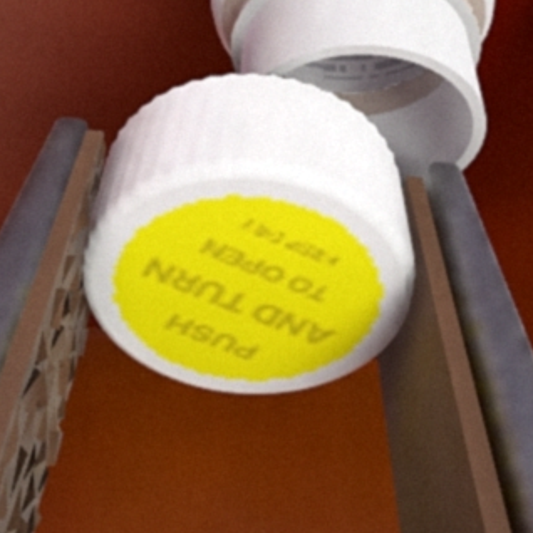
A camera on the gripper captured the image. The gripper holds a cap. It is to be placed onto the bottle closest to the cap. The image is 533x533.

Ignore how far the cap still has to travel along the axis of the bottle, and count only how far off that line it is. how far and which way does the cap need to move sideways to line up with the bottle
14 mm right
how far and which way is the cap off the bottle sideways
14 mm left
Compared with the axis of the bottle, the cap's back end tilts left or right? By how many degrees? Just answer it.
right, 1 degree
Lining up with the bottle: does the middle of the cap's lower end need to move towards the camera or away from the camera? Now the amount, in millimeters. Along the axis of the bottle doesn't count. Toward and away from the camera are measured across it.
towards, 6 mm
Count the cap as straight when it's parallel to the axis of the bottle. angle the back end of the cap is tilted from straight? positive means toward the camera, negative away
+10°
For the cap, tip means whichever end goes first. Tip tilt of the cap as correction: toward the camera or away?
As correction, the tip should be tilted 10° toward the camera.
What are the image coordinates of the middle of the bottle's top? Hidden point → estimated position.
(359, 131)
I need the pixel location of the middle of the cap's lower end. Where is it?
(250, 192)
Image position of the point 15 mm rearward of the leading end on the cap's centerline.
(246, 295)
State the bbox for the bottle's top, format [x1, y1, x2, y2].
[235, 44, 486, 203]
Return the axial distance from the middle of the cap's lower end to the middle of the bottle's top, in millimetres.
5 mm
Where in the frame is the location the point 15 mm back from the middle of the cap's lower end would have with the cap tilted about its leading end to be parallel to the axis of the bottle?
(244, 309)
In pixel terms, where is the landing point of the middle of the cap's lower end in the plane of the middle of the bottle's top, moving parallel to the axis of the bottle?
(252, 161)
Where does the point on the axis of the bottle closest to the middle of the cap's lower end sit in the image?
(361, 163)
